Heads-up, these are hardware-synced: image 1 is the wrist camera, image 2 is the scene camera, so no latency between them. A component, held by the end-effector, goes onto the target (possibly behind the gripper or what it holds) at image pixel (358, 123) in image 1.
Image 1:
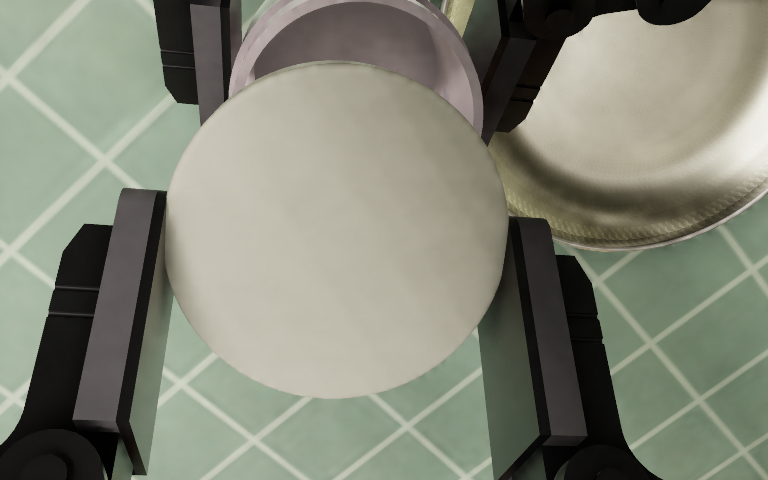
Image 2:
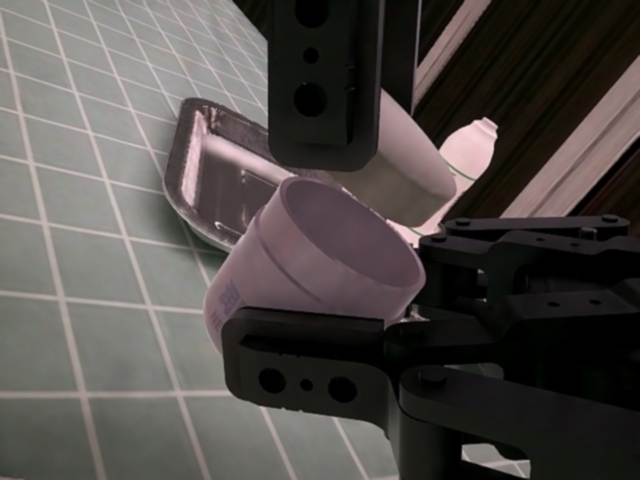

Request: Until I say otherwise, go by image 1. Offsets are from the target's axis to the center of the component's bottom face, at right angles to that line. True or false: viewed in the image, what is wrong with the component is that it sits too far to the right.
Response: False

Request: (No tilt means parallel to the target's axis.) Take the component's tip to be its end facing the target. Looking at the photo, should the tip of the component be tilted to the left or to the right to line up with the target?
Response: To the right.

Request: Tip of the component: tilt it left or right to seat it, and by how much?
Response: Right by 2°

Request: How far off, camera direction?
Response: 11.5 mm too far from the camera.

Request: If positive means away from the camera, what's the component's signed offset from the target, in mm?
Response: +11.5 mm

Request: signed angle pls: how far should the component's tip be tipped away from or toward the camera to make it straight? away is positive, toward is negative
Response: -10°
